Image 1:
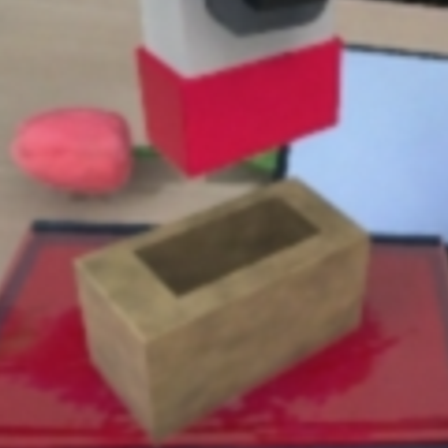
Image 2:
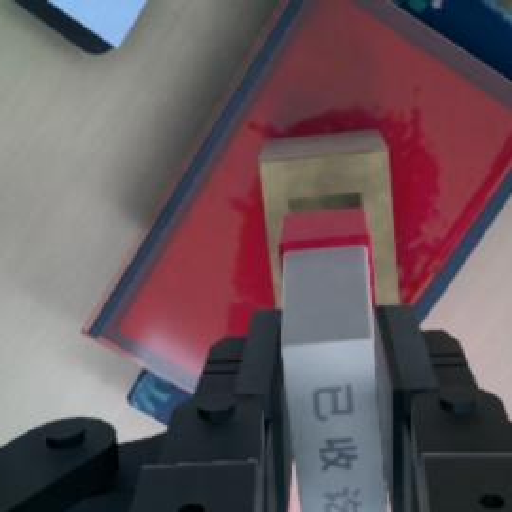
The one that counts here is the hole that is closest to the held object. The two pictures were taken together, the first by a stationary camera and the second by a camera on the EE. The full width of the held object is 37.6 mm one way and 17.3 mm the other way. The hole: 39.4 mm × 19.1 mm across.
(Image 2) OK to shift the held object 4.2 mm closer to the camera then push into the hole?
Not yet. That move goes the wrong way. Move the held object 4.2 mm farther from the camera. Then slide it straight in.
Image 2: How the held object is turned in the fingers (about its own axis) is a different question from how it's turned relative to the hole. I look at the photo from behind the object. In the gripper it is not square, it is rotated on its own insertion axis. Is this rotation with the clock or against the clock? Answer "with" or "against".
against
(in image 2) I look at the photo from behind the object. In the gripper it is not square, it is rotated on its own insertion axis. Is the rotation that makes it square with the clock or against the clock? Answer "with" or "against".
with
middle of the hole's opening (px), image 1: (232, 241)
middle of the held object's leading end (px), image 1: (247, 133)
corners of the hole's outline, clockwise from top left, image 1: (132, 251), (276, 194), (323, 232), (176, 298)
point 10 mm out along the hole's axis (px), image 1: (231, 207)
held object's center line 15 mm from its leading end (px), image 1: (245, 71)
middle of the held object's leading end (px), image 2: (331, 294)
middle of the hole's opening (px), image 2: (330, 273)
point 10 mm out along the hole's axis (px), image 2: (331, 286)
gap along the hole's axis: 28.5 mm
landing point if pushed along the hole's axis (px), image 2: (329, 257)
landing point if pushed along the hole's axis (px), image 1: (247, 235)
